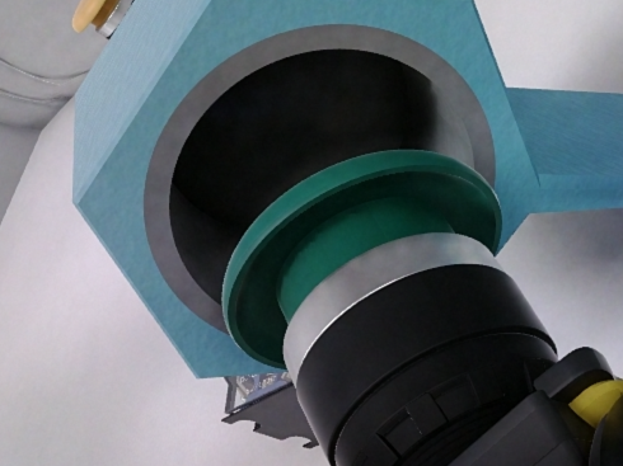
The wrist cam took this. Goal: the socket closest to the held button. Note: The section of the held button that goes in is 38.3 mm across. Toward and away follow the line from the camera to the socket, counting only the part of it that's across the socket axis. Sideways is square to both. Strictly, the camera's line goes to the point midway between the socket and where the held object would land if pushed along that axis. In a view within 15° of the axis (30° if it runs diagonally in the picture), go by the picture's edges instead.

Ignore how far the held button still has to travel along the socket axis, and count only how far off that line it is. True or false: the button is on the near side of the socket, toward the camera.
False
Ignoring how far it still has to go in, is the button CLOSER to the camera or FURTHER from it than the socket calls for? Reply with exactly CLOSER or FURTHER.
FURTHER
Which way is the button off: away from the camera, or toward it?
away
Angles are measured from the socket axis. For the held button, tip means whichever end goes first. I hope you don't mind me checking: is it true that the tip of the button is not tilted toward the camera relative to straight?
No
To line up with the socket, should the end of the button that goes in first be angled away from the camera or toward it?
away
